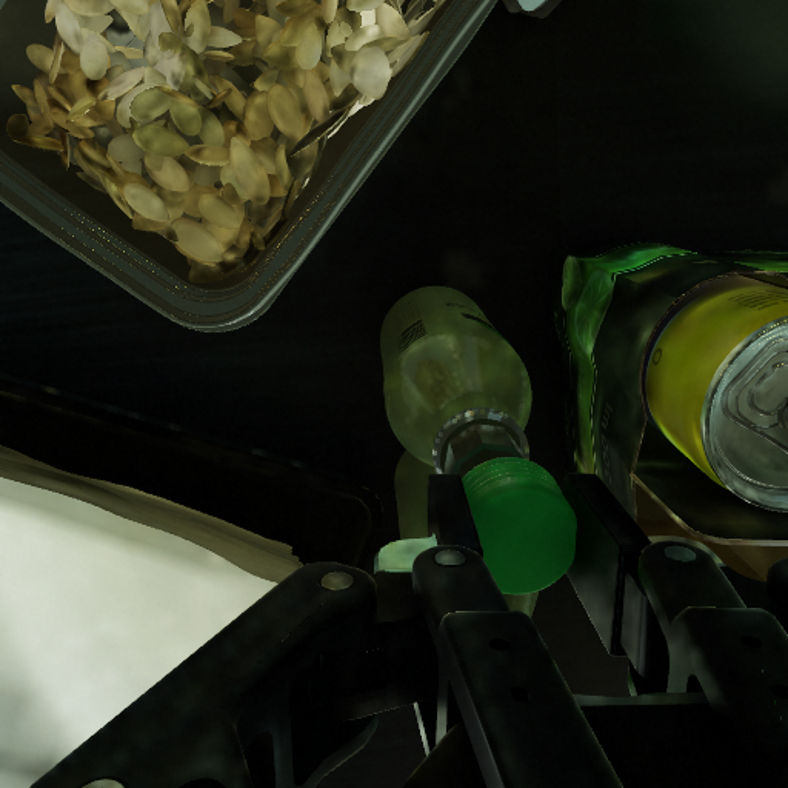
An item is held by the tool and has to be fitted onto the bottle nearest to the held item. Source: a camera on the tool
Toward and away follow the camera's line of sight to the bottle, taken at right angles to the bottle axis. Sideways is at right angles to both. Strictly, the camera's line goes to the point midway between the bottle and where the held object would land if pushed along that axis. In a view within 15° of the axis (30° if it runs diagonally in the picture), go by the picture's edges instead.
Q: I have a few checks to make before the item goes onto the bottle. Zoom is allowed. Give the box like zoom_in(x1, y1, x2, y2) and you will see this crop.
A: zoom_in(400, 390, 590, 580)
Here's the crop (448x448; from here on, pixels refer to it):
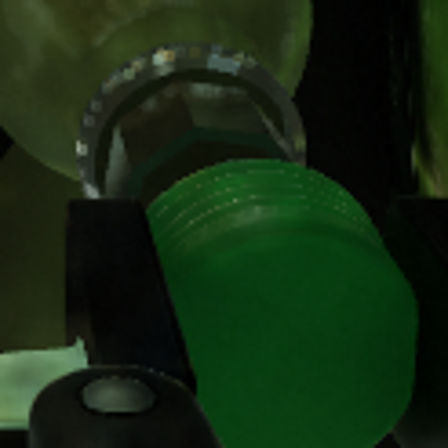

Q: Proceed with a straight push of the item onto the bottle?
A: No. Tilt the item's tail end 2° away from the camera, pivoting on its leading end. Shift the item 0.002 m toward the camera. Then guide it straight on.

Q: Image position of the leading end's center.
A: (247, 278)

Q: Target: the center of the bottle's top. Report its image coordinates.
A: (216, 216)

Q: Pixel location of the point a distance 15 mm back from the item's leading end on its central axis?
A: (277, 343)

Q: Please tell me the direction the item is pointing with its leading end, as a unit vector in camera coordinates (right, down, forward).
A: [-0.04, -0.24, 0.97]

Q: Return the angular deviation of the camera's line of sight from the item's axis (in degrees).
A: 25°

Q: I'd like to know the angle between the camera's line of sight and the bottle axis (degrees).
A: 25°

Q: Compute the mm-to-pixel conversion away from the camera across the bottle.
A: 8.8

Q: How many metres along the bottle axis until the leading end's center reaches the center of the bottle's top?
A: 0.012 m

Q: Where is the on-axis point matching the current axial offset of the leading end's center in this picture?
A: (236, 265)

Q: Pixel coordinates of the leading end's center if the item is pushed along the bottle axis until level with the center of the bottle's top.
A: (226, 228)
